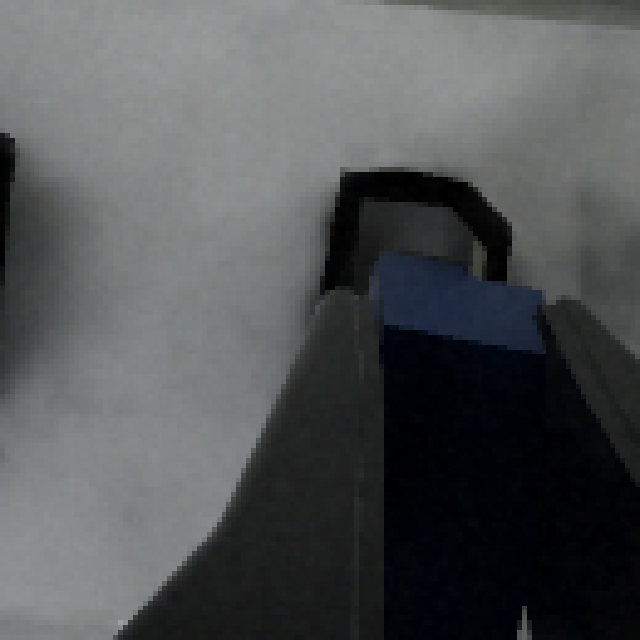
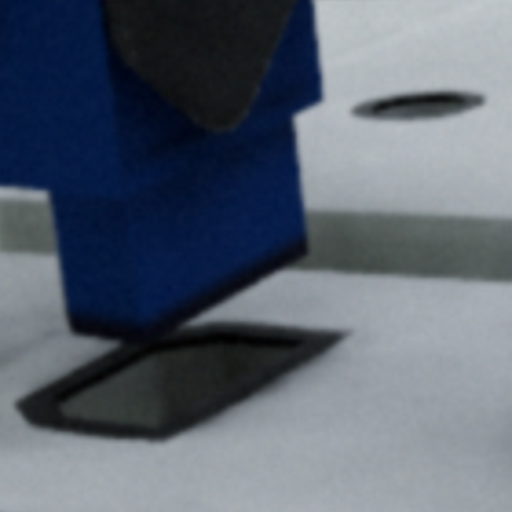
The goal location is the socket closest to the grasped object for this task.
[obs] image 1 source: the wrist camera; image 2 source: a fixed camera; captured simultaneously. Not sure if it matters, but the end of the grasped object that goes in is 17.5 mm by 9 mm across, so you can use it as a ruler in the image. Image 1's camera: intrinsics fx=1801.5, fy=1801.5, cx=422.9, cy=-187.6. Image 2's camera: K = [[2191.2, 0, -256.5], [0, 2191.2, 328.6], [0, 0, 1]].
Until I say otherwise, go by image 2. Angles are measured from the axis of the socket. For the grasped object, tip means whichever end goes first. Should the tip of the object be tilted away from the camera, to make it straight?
No
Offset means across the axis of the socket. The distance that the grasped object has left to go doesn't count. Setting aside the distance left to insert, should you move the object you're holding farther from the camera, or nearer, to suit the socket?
Nearer
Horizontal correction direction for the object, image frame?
left
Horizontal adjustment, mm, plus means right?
-0.9 mm
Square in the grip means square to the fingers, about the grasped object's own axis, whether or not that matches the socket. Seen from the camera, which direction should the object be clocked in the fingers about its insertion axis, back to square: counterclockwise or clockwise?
counterclockwise
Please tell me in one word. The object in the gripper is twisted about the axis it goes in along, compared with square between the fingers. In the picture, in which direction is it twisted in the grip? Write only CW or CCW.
CW
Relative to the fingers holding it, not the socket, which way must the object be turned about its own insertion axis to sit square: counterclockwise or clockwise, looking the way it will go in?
Counterclockwise
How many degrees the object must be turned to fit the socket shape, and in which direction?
5.3° counterclockwise
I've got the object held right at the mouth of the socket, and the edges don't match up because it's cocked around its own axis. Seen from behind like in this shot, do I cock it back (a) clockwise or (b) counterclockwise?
b
